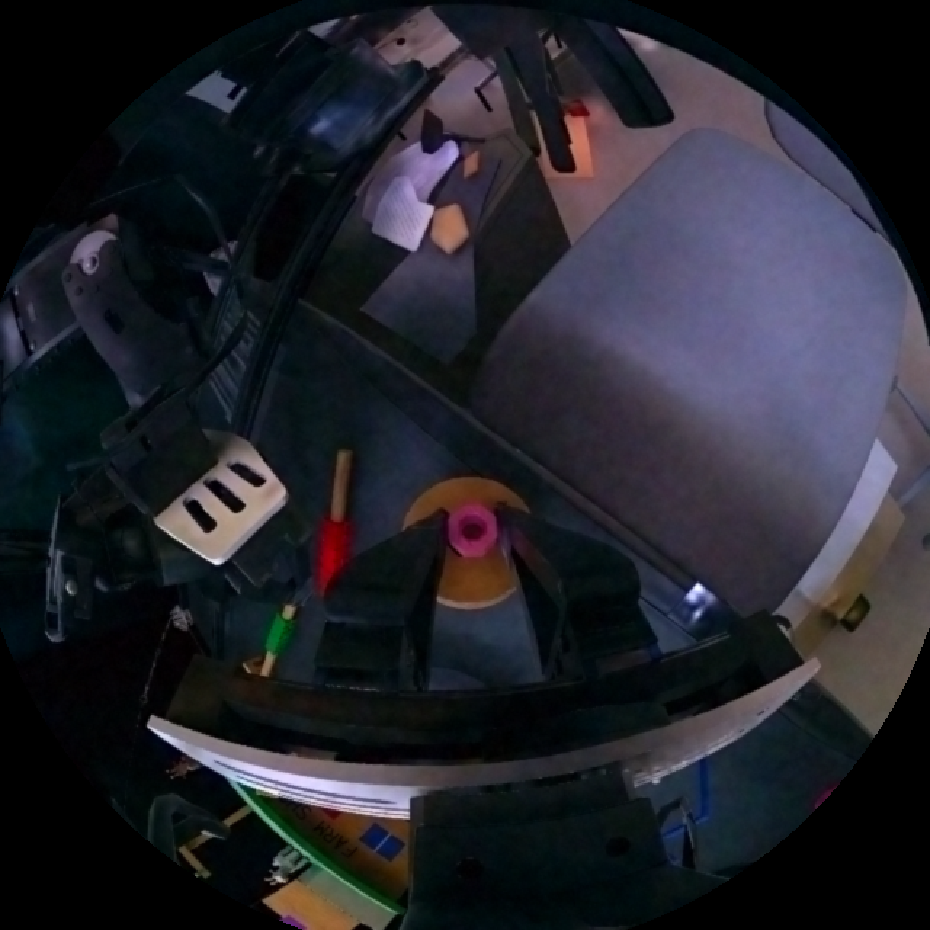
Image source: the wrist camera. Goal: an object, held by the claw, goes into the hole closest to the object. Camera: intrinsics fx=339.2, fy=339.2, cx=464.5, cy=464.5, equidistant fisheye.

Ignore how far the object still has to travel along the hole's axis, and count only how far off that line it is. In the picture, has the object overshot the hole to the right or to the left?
It has overshot to the right.
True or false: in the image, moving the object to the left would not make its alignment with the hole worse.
True
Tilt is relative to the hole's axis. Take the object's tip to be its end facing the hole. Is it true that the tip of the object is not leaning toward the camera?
Yes
